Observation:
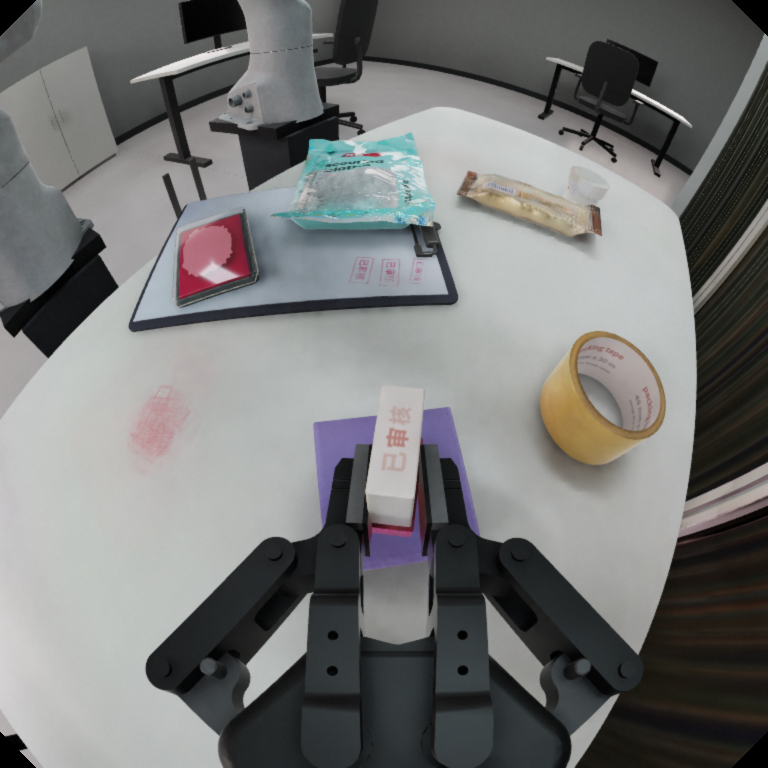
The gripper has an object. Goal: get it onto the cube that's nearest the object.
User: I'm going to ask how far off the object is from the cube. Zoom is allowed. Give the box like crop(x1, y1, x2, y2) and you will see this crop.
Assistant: crop(270, 300, 550, 580)
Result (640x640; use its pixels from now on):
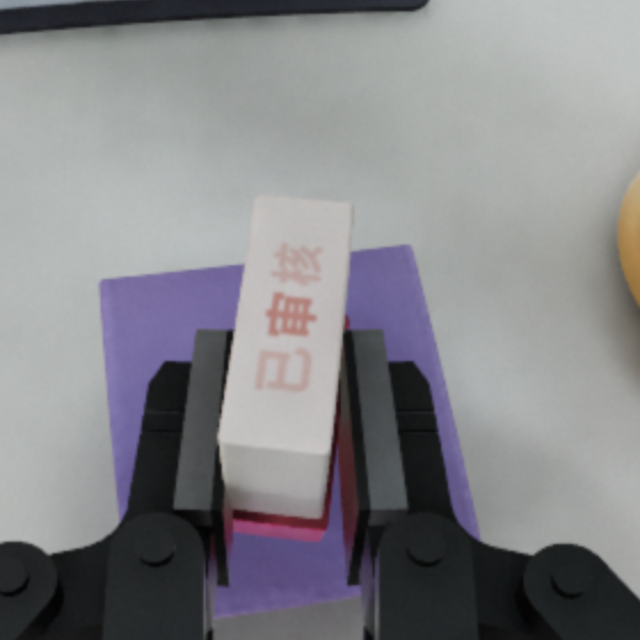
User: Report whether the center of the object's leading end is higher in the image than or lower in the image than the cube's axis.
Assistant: Lower
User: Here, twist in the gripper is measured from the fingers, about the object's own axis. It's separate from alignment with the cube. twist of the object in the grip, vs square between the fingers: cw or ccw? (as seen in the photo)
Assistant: cw
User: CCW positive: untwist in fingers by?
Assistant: +6.7°
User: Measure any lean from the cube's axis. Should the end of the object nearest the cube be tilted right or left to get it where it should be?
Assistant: left
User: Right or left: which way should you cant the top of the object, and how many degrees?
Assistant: Right, 3.8 degrees
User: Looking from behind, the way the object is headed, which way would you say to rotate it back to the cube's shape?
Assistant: Counterclockwise.
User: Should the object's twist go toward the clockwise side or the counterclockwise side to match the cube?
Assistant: counterclockwise
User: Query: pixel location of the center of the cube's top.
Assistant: (285, 423)
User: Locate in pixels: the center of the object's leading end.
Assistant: (285, 439)
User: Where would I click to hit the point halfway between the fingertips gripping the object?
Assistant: (289, 397)
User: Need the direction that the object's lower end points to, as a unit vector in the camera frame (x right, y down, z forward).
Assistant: [0.02, 0.51, 0.86]
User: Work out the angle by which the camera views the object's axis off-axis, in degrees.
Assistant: 13.0 deg
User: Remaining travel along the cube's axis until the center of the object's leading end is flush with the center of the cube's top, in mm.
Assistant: Unclear when looking along the axis: about 0 to 12 mm. A look from the side would settle it.
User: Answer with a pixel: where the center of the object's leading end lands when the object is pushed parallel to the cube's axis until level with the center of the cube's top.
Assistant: (284, 443)
